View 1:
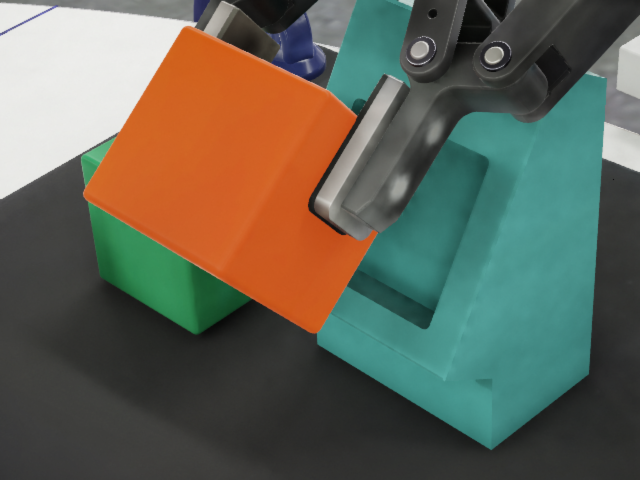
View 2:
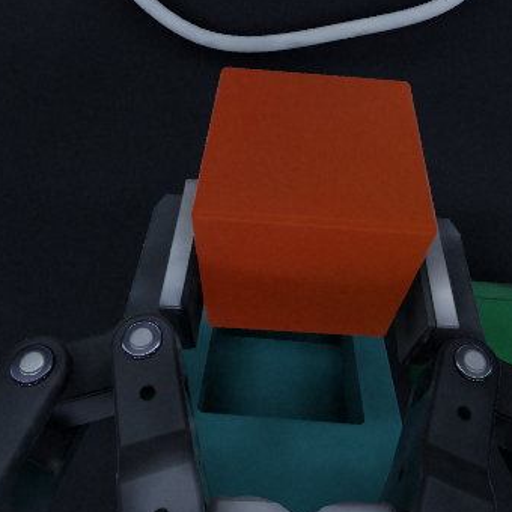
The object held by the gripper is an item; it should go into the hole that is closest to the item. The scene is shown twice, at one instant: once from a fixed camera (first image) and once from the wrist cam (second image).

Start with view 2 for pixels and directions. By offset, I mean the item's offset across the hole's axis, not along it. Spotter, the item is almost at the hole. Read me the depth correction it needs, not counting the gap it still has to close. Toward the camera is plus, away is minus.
+3 mm
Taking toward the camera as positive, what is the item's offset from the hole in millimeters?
-3 mm
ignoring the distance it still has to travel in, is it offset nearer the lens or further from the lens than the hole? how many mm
further from the lens, 3 mm
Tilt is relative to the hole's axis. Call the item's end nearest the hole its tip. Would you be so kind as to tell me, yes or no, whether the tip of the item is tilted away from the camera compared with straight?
Yes
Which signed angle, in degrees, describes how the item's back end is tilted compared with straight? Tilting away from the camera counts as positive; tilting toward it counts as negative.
-20°
